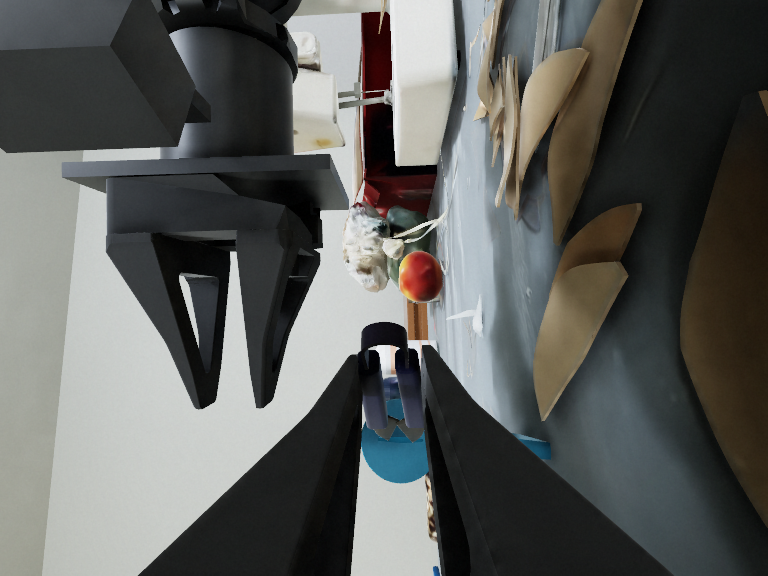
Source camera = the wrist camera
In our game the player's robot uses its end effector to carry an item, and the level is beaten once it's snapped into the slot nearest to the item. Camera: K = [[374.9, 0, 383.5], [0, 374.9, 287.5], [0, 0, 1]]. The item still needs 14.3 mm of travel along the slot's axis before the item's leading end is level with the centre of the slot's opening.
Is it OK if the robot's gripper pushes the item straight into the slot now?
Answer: Not yet. Swing the item's rear end 3° right and 20° down in the image, pivoting on its leading end. Shift the item 1 mm down in the image. Then guide it straight in.
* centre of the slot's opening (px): x=400, y=439
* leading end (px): x=400, y=441
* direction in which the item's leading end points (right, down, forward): [0.08, 0.60, 0.80]
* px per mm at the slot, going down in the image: 2.1
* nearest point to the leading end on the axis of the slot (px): x=400, y=443
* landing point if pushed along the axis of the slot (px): x=400, y=438
